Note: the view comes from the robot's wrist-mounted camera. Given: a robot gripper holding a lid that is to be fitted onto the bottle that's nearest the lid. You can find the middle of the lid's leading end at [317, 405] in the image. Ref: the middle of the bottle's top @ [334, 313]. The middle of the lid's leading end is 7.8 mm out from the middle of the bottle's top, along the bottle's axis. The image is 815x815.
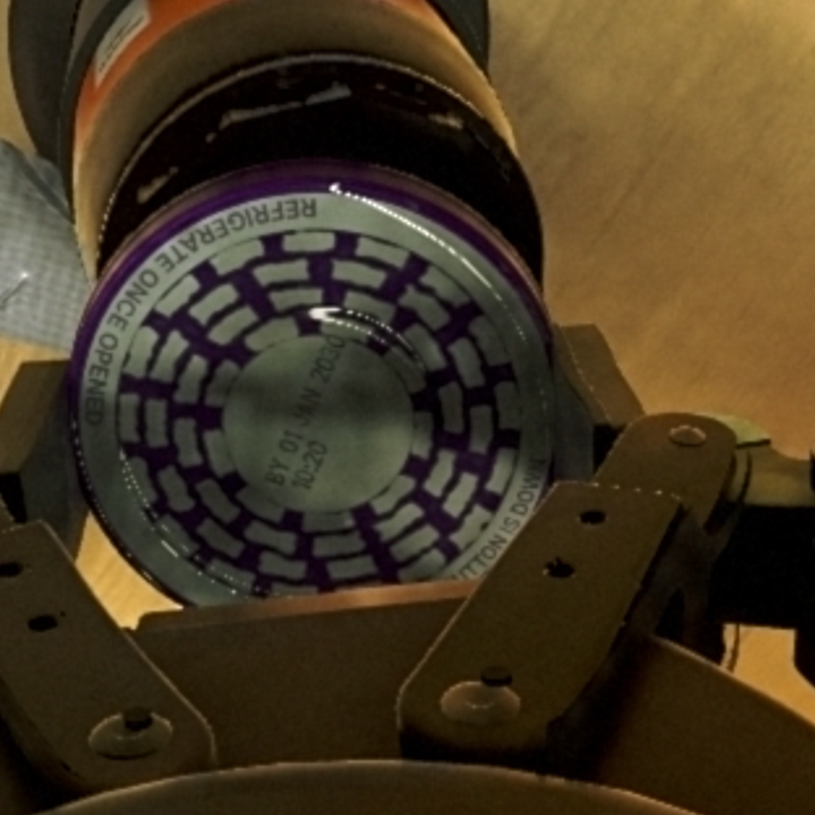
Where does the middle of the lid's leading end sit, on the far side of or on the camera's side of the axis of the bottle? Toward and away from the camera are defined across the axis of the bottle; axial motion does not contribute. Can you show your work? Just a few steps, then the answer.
Leading end at [317, 405], bottle at [334, 313]
Gap along the axis ≈ 7.8 mm
Pushed straight on, it lands at [310, 378]
Its miss has a component of 55.8 px away from the camera
Scale that way ≈ 6.37 px/mm
Offset = 55.8 / 6.37 = 8.8 mm
=> Far side
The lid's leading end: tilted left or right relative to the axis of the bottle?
Right
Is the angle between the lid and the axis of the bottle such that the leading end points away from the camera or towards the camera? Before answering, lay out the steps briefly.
If it were straight, the lid would be seen about 30° from end-on
It's seen about 21° from end-on
Its rear end leans 30 - 21 = 9° towards the camera, so its leading end points away from the camera
=> Away
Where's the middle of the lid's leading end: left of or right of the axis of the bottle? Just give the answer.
Left
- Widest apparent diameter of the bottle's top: 435 px
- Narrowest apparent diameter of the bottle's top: 389 px
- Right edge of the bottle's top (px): [545, 250]
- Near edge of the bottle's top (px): [274, 105]
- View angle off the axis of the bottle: 27 deg
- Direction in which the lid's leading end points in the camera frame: [-0.04, -0.40, 0.92]
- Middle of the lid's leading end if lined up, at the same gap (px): [343, 338]
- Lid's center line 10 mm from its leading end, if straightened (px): [328, 442]
